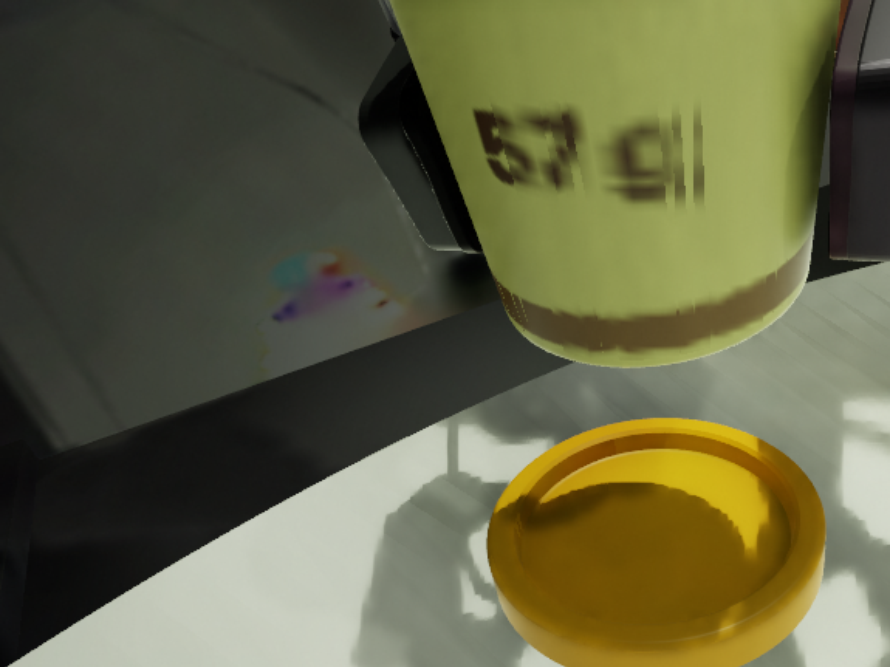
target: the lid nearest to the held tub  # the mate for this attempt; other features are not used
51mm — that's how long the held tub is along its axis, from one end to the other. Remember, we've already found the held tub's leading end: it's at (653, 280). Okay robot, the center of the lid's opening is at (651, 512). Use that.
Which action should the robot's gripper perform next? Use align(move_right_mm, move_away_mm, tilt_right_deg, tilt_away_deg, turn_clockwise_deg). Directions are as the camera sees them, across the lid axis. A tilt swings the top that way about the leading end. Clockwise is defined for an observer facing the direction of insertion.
align(-3.4, -3.1, 2, 7, 0)

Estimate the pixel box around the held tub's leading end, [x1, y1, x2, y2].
[506, 208, 808, 375]

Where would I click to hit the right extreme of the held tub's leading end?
(805, 259)

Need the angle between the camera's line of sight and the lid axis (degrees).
48

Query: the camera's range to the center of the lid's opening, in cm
11.5 cm

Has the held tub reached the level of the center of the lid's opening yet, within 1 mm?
no

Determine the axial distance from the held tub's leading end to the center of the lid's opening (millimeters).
35.8

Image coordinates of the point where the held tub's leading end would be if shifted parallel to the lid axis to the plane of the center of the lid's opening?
(672, 497)

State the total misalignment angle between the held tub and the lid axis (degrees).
7
